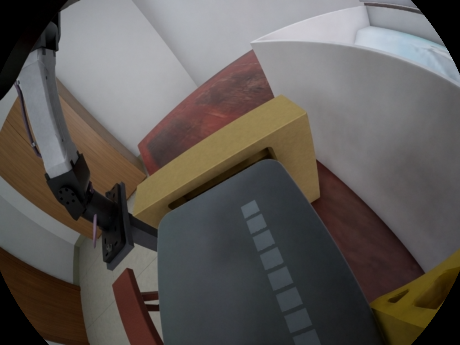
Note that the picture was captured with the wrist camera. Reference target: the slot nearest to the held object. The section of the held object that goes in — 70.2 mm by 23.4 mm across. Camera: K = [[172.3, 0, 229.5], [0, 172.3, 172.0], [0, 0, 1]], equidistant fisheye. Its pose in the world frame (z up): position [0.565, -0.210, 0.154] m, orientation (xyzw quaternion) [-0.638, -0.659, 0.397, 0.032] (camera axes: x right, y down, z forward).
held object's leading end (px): (220, 199)
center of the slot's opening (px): (224, 189)
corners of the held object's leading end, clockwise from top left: (162, 214), (265, 155), (278, 183), (187, 231)
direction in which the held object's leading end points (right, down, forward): [-0.22, -0.61, 0.76]
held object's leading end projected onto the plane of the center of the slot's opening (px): (216, 185)
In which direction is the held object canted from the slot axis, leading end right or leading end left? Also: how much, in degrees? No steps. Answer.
right, 0.2°
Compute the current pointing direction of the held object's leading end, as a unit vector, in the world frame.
[-0.87, -0.48, -0.07]
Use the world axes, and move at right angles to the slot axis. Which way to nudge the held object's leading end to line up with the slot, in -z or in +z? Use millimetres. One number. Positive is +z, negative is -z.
-6.1
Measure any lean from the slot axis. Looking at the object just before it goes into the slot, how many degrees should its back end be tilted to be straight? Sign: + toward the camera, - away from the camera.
-4.2°
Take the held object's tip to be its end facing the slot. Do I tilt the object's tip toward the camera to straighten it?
Yes.
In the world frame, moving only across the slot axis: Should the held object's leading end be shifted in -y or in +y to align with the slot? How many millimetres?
+y, 1.4 mm
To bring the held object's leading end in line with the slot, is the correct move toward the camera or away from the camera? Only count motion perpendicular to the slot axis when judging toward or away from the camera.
away
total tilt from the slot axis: 4.2°
